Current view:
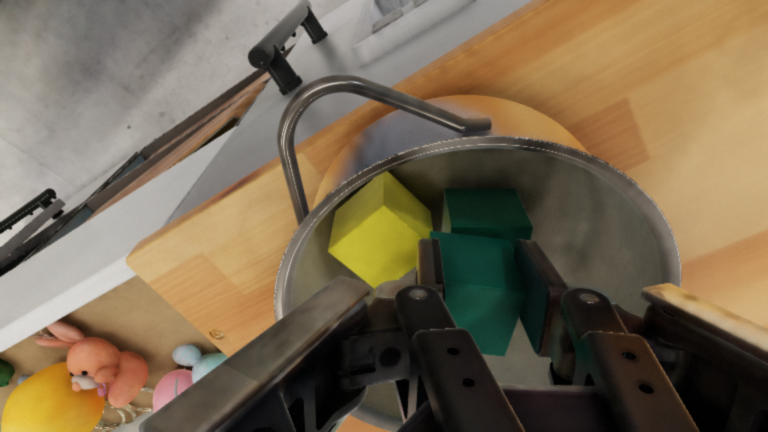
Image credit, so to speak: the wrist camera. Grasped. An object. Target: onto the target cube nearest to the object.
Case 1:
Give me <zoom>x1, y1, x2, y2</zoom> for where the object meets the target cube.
<zoom>370, 170, 600, 400</zoom>
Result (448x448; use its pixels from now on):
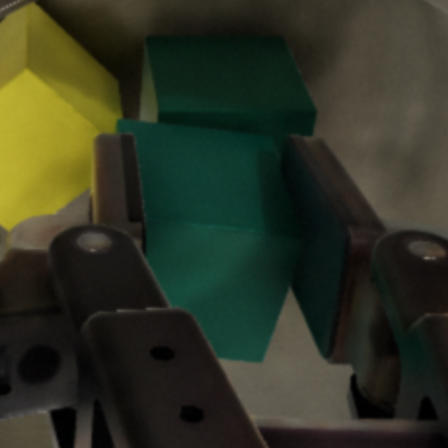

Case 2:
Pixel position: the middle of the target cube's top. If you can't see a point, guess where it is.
[230, 174]

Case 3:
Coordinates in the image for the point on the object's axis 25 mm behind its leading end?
[196, 277]

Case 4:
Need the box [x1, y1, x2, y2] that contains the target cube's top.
[148, 109, 319, 233]

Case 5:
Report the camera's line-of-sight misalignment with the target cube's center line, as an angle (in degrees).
38 deg

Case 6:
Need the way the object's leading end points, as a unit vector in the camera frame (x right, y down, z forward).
[0.02, -0.52, 0.85]

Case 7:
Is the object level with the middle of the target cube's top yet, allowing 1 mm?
Yes

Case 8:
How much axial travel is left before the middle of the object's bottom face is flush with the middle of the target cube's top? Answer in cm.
0.1 cm

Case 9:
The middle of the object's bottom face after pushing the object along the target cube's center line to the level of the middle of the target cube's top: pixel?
[178, 186]

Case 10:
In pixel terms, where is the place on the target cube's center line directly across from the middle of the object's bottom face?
[231, 176]

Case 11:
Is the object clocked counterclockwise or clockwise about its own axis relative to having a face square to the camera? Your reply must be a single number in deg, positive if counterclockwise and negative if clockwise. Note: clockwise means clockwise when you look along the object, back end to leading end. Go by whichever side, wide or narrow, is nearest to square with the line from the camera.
-20

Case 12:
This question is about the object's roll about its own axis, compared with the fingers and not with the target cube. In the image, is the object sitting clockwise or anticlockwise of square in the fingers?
clockwise

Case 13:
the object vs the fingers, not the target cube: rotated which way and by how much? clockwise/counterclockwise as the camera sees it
clockwise, 5°

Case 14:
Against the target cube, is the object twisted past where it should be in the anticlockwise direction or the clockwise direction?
clockwise

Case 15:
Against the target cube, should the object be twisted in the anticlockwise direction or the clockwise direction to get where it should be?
anticlockwise
